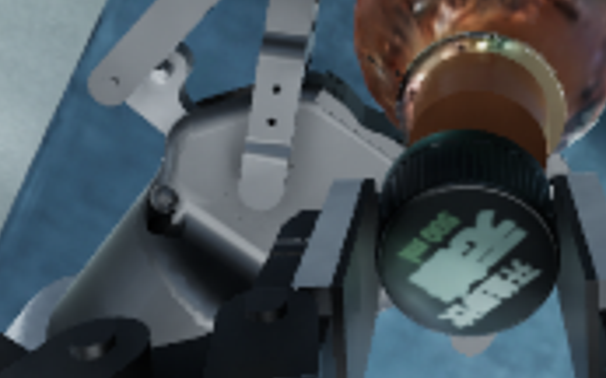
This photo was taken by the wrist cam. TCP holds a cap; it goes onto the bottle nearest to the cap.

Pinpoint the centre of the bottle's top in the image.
(477, 153)
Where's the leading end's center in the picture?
(465, 204)
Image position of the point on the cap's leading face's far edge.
(456, 276)
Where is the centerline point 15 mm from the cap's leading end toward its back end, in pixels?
(465, 259)
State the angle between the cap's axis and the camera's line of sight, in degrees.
34°
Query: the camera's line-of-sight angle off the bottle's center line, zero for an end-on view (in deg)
33°
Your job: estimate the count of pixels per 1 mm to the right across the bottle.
5.6
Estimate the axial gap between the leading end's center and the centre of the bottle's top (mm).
3.0 mm
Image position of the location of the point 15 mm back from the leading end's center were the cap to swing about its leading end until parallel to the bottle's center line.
(457, 261)
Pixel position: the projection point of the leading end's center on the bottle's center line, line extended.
(476, 162)
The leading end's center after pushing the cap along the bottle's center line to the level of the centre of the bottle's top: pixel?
(467, 194)
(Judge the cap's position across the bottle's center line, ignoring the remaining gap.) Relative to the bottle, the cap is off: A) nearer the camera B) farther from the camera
B
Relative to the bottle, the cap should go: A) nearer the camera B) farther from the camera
A
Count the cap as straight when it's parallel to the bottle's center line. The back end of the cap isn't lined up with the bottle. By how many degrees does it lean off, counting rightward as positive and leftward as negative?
+5°
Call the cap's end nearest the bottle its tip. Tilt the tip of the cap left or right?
Right
